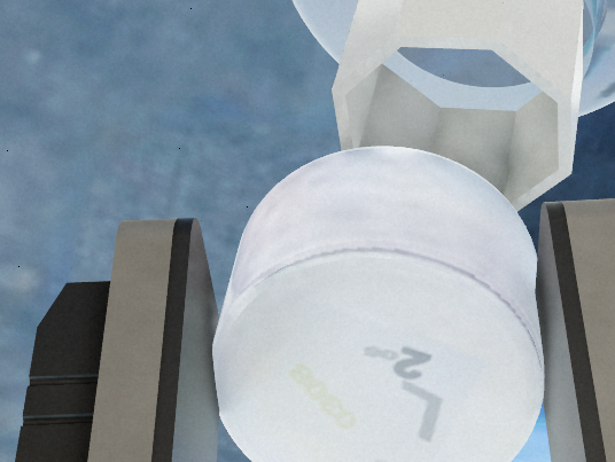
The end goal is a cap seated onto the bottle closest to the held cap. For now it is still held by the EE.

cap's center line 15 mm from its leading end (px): (380, 353)
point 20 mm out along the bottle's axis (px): (425, 264)

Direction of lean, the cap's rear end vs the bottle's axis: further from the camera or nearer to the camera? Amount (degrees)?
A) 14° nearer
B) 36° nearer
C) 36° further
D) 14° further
A
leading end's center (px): (388, 272)
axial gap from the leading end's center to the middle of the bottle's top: 10.1 mm
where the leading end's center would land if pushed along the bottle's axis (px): (402, 210)

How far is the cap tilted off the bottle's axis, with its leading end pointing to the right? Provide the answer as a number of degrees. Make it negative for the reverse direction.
-4

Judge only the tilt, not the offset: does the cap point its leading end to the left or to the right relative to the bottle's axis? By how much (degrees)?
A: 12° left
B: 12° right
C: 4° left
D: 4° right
C
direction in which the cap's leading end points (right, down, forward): [0.01, -0.56, 0.83]
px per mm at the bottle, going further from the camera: 7.0

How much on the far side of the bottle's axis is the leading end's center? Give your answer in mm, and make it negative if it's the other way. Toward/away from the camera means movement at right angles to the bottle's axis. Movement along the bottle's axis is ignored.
13.0

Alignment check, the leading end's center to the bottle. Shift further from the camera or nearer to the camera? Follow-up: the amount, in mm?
13.0 mm nearer

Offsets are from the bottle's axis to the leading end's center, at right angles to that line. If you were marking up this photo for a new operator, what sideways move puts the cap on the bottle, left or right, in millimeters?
Right, 3.5 mm

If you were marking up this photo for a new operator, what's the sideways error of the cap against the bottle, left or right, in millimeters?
Left, 3.5 mm
